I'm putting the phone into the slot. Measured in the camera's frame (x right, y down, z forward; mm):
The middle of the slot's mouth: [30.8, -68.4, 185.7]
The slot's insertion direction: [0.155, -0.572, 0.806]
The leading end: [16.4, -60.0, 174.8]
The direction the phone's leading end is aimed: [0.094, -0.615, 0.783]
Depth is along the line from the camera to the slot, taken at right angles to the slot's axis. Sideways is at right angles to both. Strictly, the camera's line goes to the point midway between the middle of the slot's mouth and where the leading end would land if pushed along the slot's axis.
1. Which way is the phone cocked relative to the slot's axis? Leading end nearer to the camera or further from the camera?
Nearer
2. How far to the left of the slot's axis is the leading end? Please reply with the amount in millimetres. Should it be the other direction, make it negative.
12
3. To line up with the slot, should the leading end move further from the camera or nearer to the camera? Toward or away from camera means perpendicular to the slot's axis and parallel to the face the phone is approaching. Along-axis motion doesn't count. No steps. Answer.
Nearer
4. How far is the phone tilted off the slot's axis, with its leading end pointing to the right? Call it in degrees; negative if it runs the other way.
-4
